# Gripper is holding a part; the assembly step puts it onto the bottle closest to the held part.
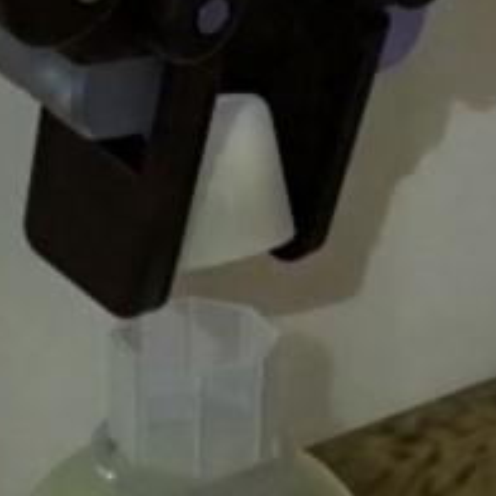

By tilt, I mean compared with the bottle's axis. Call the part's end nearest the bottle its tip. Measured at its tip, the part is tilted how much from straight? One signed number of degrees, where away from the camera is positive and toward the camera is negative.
-15°

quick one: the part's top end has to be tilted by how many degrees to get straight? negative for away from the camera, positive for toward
+15°

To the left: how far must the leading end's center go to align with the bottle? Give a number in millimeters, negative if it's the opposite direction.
0

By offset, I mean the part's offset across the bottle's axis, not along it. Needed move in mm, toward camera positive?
9 mm

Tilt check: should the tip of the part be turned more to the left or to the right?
left

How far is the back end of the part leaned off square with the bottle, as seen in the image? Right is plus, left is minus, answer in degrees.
-12°

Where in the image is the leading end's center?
x=193, y=252

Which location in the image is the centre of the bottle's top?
x=195, y=333

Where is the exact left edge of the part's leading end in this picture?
x=89, y=271

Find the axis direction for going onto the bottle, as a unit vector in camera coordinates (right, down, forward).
[-0.09, 0.86, 0.50]

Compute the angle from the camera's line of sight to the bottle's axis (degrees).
63

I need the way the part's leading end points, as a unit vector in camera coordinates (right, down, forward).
[0.16, 0.94, 0.29]

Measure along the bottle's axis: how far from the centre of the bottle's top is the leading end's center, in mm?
8 mm

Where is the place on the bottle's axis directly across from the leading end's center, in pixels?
x=196, y=280

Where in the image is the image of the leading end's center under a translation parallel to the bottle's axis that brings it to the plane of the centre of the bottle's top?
x=192, y=304
